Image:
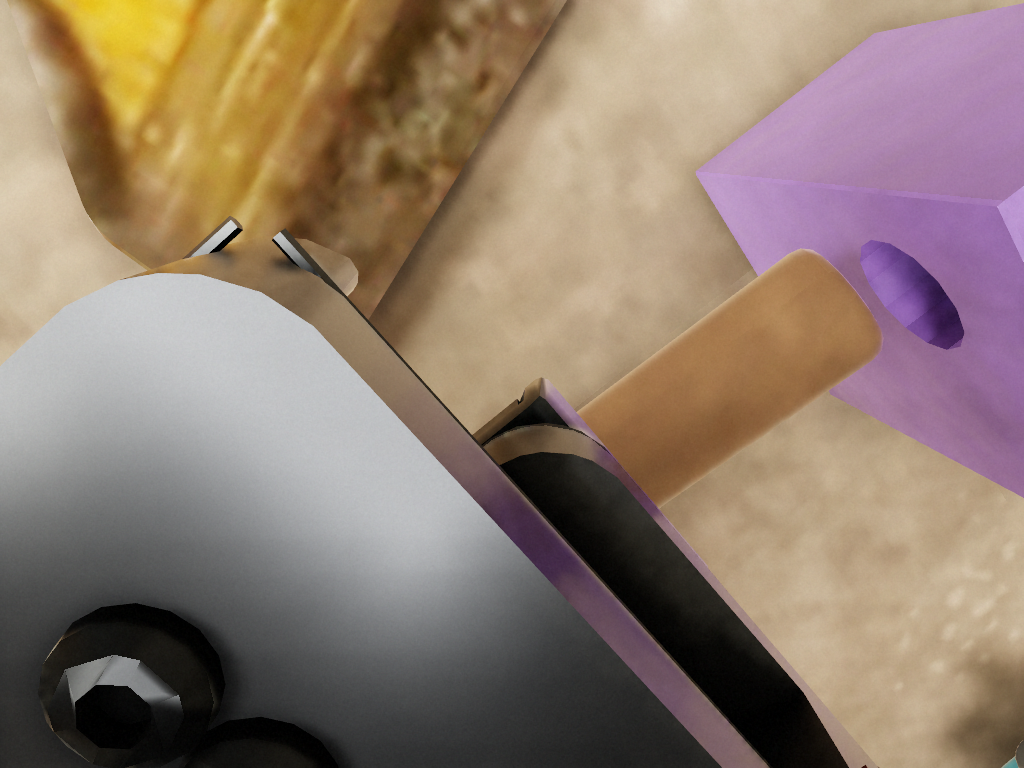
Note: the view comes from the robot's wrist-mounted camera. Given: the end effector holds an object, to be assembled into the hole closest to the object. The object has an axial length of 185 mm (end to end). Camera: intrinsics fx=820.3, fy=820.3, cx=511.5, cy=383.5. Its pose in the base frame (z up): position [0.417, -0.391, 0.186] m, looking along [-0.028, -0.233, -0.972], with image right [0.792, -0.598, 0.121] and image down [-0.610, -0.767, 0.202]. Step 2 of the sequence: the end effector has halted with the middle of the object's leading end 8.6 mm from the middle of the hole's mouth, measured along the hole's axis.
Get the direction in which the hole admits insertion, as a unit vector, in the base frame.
[1.00, 0.00, 0.00]
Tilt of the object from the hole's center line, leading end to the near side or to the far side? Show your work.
If it were straight, the object would be seen about 70° from end-on
It's seen about 81° from end-on
Its tail end leans 81 - 70 = 11° to the far side, so its leading end points to the near side
Answer: near side
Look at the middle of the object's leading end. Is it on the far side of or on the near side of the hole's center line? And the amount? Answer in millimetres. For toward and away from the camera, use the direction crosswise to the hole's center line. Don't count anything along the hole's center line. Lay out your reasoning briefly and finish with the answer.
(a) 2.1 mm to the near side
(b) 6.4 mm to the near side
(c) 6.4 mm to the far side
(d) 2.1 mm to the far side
Leading end at (849, 293), hole at (909, 295)
Gap along the axis ≈ 8.6 mm
Pushed straight in, it lands at (898, 255)
Its miss has a component of 19.0 px to the near side
Scale that way ≈ 2.97 px/mm
Offset = 19.0 / 2.97 = 6.4 mm
Answer: b
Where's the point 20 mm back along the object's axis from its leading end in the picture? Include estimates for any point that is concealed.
(729, 377)
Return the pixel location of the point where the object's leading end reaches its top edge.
(808, 242)
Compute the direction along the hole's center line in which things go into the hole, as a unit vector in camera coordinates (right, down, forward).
[0.79, -0.61, -0.03]
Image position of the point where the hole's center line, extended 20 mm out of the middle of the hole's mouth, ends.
(799, 378)
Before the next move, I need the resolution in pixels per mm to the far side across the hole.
2.8
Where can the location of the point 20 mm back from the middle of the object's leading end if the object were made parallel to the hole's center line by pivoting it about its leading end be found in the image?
(734, 380)
